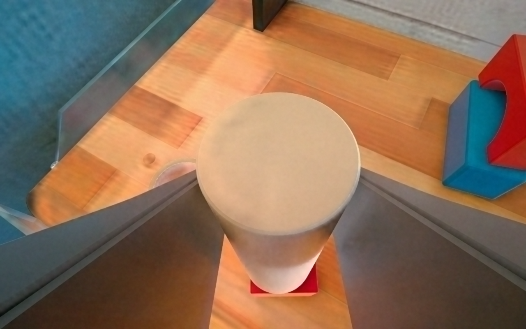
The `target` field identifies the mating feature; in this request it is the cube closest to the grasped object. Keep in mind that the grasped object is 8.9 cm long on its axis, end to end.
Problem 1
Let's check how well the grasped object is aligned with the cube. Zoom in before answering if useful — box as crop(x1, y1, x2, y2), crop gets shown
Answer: crop(180, 119, 390, 329)
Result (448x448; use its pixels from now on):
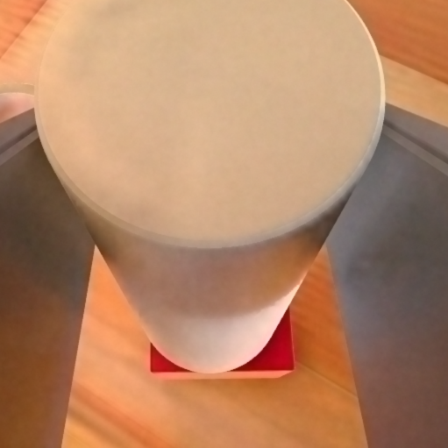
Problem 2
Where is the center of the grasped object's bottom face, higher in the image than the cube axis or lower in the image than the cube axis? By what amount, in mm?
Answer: Lower, 0.1 mm
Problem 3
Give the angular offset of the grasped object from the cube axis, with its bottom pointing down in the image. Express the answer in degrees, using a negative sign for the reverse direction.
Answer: 2
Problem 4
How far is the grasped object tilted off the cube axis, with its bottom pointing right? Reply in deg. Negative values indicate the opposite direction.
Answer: 0
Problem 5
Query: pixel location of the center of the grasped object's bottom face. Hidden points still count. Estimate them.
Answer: [208, 297]
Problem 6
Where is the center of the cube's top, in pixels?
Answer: [219, 298]
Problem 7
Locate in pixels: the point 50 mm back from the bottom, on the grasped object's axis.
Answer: [207, 221]
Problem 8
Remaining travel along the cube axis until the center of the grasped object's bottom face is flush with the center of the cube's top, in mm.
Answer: Can't tell exactly when looking along the axis: probably 0 to 8 mm. A side view would settle it.
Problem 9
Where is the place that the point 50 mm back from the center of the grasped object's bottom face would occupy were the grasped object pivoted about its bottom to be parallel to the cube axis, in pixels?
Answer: [208, 232]
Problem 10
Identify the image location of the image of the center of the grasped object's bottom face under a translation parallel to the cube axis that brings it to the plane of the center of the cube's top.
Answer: [208, 298]
